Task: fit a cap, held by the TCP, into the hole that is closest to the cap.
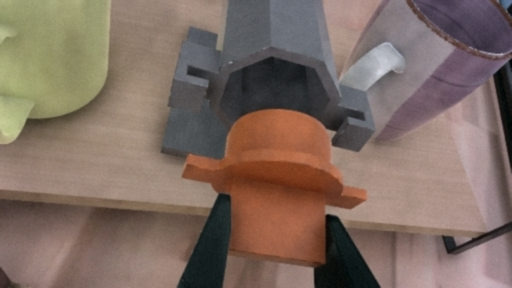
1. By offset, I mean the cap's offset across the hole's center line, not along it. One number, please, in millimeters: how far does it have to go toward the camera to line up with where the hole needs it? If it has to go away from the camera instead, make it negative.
+4.9 mm

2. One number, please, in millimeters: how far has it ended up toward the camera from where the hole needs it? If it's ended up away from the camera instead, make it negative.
-4.9 mm

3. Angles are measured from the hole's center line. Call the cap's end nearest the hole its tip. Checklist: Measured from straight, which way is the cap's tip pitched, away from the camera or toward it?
The tip is pitched 14° toward the camera.

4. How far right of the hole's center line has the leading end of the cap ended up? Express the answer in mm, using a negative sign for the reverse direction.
+1.5

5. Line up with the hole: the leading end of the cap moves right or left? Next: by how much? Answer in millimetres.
left, 1.5 mm
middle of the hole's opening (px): (274, 102)
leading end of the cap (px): (279, 134)
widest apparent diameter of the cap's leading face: 97 px
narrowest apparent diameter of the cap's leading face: 49 px
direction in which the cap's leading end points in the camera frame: [0.08, -0.88, 0.47]
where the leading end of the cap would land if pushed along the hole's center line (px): (278, 111)
